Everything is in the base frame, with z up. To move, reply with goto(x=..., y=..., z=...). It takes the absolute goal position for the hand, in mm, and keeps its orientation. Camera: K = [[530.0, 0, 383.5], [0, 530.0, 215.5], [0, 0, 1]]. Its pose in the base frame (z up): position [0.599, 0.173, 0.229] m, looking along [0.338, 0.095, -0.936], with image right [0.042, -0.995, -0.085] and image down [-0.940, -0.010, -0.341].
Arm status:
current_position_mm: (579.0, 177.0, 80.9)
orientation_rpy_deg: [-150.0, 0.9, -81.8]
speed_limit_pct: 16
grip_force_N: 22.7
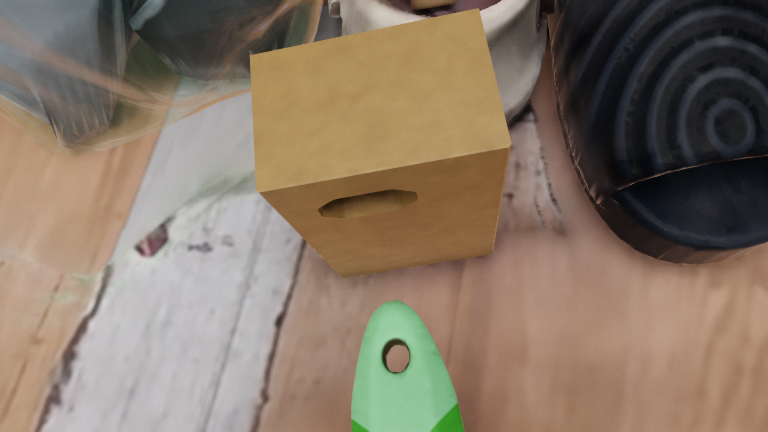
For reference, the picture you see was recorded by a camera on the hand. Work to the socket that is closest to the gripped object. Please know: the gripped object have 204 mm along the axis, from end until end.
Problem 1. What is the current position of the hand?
(579.0, 177.0, 80.9)
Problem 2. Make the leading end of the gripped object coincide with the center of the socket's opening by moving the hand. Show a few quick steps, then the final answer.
Now at (579.0, 177.0, 80.9)
Move by (29.7, 8.4, -3.2)
x: 579.0 + 29.7 = 608.7
y: 177.0 + 8.4 = 185.4
z: 80.9 - 3.2 = 77.7
So: goto(x=608.7, y=185.4, z=77.7)
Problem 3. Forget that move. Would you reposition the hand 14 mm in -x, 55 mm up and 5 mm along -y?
goto(x=565.0, y=172.0, z=135.9)
